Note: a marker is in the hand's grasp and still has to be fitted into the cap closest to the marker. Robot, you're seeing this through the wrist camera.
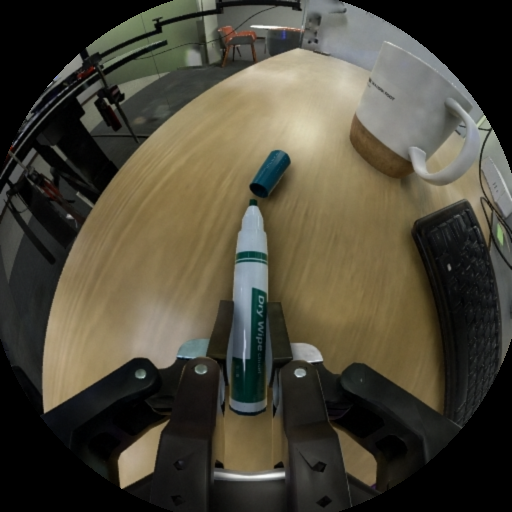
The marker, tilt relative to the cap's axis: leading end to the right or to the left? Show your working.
Leading end at [252, 198]
50 mm back along its center line: [249, 279]
If it were straight, that would be at [209, 269]
The difference has a component of 39.3 px to the right
At about 1.89 px/mm, that's 39.3 / 1.89 = 20.8 mm
Its tail end leans asin(20.8 / 50) = 25° that way, so its leading end points to the left
Answer: Left
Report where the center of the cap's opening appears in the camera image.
[258, 190]
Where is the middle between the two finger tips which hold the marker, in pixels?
[249, 317]
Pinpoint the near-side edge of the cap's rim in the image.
[261, 185]
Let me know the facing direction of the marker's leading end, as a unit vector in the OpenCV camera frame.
[0.02, -0.95, 0.30]
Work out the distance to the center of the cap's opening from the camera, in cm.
12.1 cm
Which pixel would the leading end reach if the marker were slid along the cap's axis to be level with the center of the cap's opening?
[258, 190]
